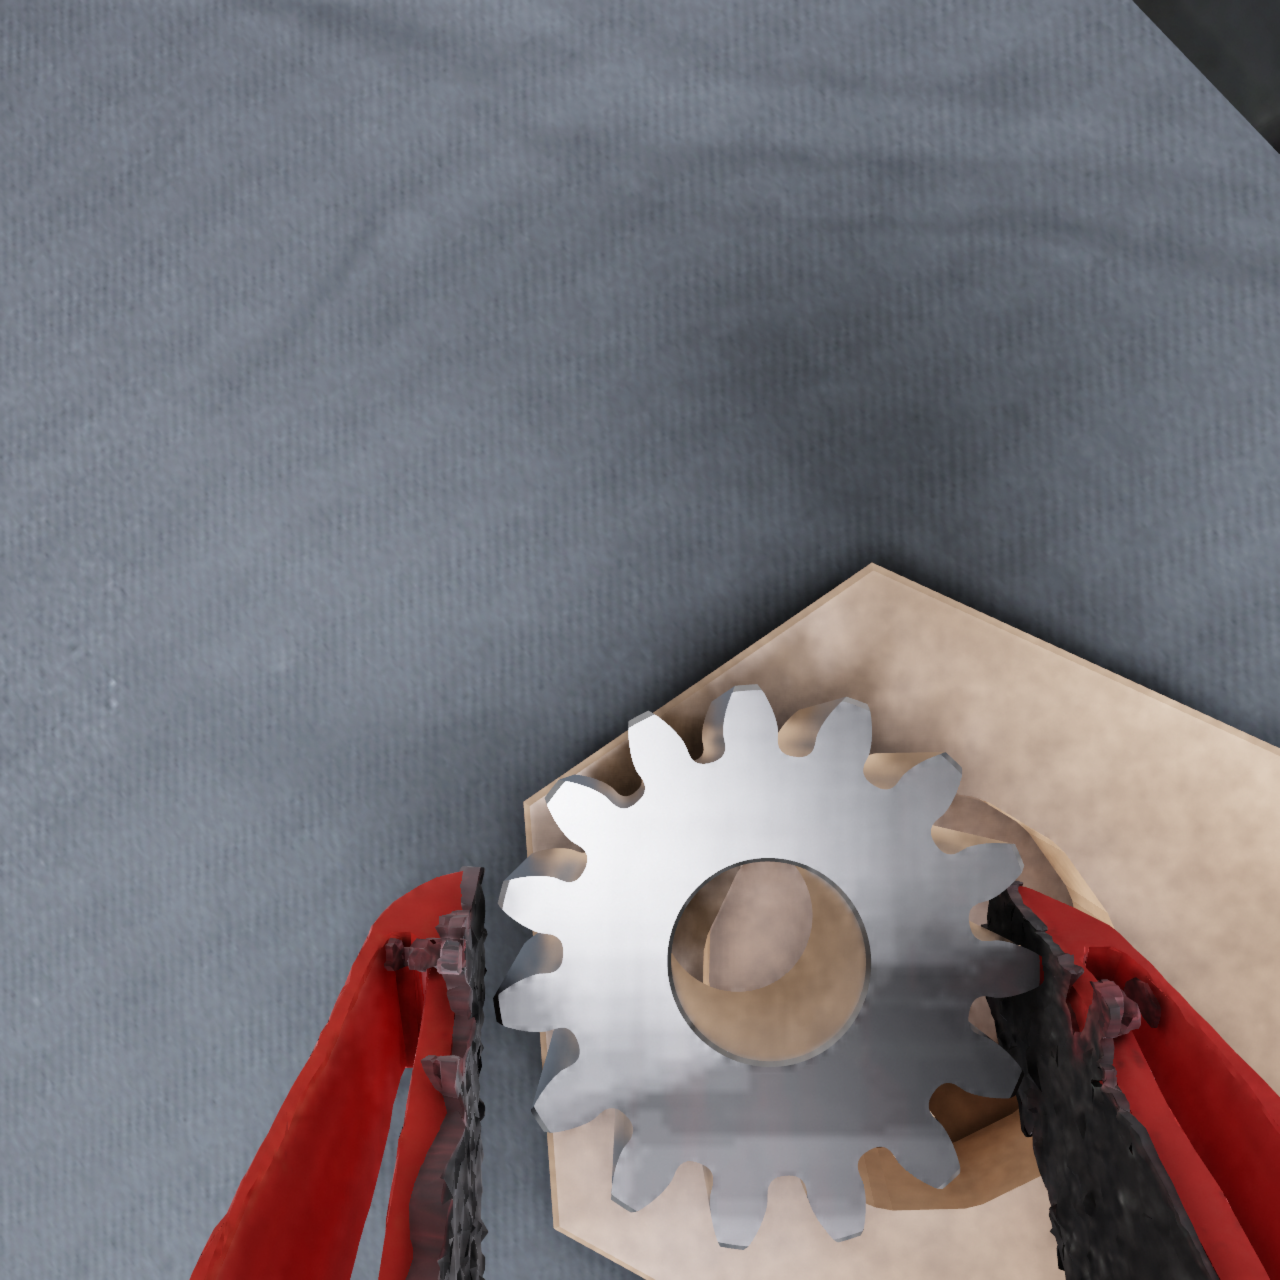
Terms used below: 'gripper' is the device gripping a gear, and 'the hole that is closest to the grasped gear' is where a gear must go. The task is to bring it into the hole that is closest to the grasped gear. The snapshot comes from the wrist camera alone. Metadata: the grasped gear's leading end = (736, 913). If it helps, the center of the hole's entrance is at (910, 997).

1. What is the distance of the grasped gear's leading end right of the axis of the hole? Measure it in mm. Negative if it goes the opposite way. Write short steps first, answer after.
Leading end at (736, 913), hole at (910, 997)
Gap along the axis ≈ 5.5 mm
Pushed straight in, it lands at (737, 902)
Its miss has a component of 171.9 px left
Scale that way ≈ 9.79 px/mm
Offset = 171.9 / 9.79 = 17.6 mm
So: -17.6

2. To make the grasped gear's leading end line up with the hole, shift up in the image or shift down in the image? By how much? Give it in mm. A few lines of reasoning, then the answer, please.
Leading end at (736, 913), hole at (910, 997)
Gap along the axis ≈ 5.5 mm
Pushed straight in, it lands at (737, 902)
Its miss has a component of 90.5 px up in the image
Scale that way ≈ 9.77 px/mm
Offset = 90.5 / 9.77 = 9.3 mm
So: down, 9.3 mm

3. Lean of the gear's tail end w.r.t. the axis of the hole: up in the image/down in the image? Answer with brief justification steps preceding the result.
Leading end at (736, 913)
20 mm back along its center line: (760, 948)
If it were straight, that would be at (731, 964)
The difference has a component of 16.1 px up in the image
At about 12.41 px/mm, that's 16.1 / 12.41 = 1.3 mm
Its tail end leans asin(1.3 / 20) = 4° that way, so its leading end points down in the image
So: up

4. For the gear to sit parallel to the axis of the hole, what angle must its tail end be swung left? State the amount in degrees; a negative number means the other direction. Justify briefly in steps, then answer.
Leading end at (736, 913)
20 mm back along its center line: (760, 948)
If it were straight, that would be at (731, 964)
The difference has a component of 28.9 px right
At about 12.34 px/mm, that's 28.9 / 12.34 = 2.3 mm
Its tail end leans asin(2.3 / 20) = 7° that way, so its leading end points left
So: 7

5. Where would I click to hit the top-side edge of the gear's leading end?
(734, 700)

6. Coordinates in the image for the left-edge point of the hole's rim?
(699, 991)

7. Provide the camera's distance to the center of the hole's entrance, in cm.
12.2 cm

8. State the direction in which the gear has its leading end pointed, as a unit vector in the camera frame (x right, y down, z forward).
[-0.01, 0.11, 0.99]
